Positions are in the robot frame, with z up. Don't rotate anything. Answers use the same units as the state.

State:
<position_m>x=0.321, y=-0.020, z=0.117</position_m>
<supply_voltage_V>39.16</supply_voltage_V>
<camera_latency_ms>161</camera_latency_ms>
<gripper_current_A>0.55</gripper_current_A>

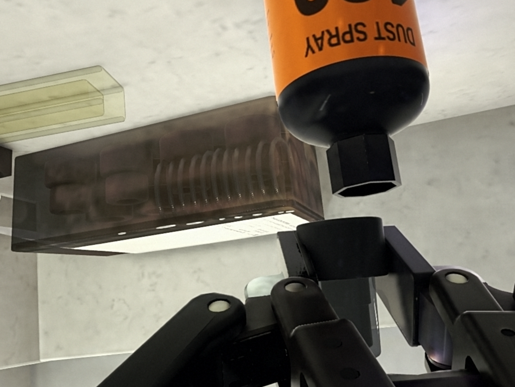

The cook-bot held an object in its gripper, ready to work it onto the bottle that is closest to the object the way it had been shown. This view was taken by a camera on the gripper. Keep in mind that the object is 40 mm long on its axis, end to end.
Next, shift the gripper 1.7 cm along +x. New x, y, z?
x=0.338, y=-0.020, z=0.117
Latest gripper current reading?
0.55 A
